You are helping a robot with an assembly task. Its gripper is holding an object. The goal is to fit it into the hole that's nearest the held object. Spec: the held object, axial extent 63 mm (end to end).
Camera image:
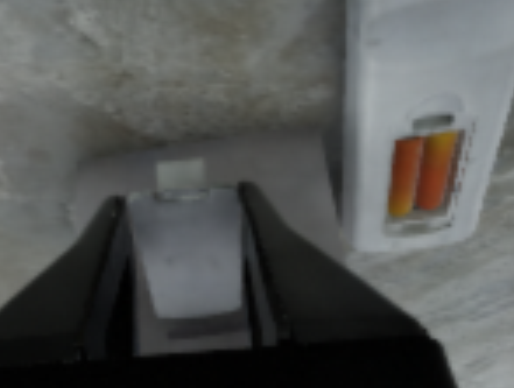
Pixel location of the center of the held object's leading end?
(199, 313)

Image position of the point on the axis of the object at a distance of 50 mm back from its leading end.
(185, 218)

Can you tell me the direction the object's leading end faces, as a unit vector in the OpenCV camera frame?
[0.06, 0.48, 0.87]

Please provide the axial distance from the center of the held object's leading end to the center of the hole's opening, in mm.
2.5 mm

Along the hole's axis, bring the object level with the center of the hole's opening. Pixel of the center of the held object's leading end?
(200, 317)

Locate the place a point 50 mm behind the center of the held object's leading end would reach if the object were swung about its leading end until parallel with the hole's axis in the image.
(165, 220)

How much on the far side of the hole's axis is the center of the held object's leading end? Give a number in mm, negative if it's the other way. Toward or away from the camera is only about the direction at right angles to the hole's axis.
5.0

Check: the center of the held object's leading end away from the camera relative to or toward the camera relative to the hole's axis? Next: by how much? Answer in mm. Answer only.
away, 5.0 mm
